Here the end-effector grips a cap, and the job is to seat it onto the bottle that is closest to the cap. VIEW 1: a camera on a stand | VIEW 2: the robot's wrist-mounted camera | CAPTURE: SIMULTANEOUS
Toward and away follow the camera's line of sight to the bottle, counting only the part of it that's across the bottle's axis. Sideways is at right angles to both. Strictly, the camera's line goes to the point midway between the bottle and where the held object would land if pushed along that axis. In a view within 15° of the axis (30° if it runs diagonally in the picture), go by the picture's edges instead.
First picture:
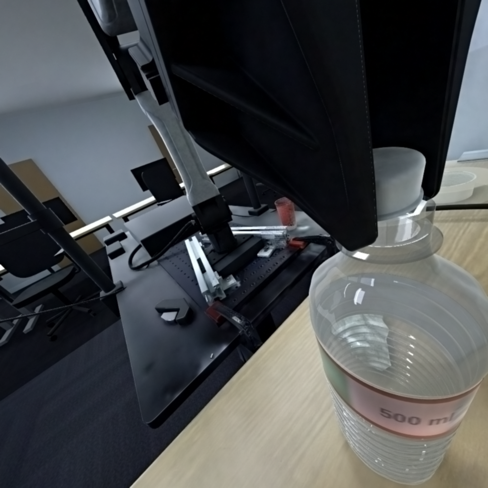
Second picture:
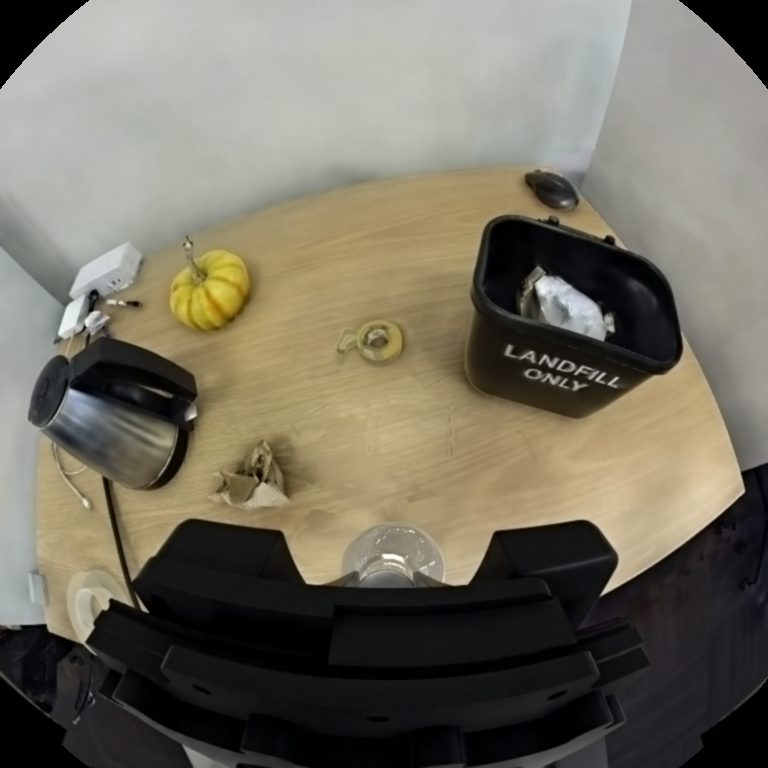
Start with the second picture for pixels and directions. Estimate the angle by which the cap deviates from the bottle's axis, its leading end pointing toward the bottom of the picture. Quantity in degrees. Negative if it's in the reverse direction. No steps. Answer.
7.8
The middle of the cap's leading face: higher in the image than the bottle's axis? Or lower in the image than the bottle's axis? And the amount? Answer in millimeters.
5 mm lower
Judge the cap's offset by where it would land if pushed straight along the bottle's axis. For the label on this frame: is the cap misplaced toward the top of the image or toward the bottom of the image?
Bottom
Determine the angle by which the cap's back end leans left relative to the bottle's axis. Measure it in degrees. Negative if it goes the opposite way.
-4.4
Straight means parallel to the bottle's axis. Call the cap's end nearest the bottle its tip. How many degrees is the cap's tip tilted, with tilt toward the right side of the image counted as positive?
-4.4°
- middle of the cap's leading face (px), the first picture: [366, 198]
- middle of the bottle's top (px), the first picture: [382, 206]
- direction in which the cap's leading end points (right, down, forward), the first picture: [0.34, 0.74, 0.58]
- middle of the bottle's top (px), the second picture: [386, 587]
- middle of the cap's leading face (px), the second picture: [385, 598]
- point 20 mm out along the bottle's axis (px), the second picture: [382, 596]
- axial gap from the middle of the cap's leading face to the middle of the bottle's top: 3 mm
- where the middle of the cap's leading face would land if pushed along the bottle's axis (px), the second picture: [386, 597]
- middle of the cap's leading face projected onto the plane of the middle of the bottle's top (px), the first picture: [367, 204]
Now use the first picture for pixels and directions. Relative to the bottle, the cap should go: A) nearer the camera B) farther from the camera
A
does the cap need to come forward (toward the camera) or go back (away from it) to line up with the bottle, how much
forward, 3 mm
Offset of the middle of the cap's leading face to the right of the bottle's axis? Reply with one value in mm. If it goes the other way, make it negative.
-4
